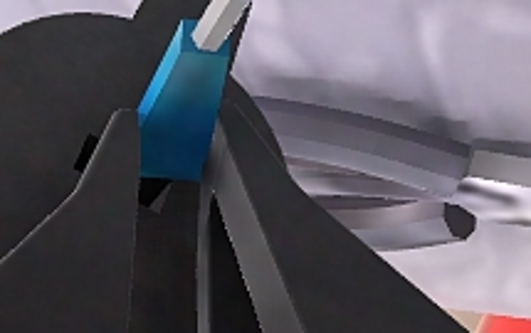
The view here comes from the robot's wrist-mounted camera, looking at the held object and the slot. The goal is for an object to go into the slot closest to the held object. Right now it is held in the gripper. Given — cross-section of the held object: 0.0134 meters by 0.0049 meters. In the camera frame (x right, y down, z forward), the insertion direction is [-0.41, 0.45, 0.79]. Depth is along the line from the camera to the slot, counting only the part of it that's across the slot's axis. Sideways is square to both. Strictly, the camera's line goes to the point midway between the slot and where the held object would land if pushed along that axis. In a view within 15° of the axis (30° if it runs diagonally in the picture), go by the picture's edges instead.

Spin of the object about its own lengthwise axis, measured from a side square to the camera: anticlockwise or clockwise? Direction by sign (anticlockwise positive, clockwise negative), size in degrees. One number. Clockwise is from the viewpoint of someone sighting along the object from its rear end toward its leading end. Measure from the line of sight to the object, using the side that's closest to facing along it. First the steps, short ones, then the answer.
Across its leading end, its midline runs from (118, 159) to (203, 171)
Square to the camera, that would run from (120, 150) to (201, 180)
So it's rolled about 14° anticlockwise
So: 14
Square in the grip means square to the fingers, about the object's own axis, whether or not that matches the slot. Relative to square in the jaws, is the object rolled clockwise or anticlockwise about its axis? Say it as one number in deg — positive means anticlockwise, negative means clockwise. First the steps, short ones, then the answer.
Across its leading end, its midline runs from (118, 159) to (203, 171)
Square in the fingers, that would run from (118, 160) to (203, 170)
So it's rolled about 1° clockwise
So: -1
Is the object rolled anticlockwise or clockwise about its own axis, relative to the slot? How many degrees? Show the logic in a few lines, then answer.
Across its leading end, its midline runs from (118, 159) to (203, 171)
Matched to the slot, that would run from (121, 148) to (200, 182)
So it's rolled about 17° anticlockwise
So: 17° anticlockwise
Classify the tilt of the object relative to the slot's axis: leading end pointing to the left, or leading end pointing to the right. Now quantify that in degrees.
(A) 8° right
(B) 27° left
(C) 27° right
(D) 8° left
A
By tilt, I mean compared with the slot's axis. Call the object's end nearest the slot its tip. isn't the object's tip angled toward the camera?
no
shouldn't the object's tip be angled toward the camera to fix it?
yes
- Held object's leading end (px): (161, 165)
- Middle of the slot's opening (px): (124, 173)
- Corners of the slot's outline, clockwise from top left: (89, 133), (173, 178), (159, 213), (72, 167)
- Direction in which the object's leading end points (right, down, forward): [-0.21, 0.43, 0.88]
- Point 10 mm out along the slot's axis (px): (145, 145)
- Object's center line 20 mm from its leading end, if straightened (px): (211, 105)
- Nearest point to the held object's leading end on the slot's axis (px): (145, 146)
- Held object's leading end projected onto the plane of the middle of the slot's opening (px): (139, 192)
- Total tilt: 12°
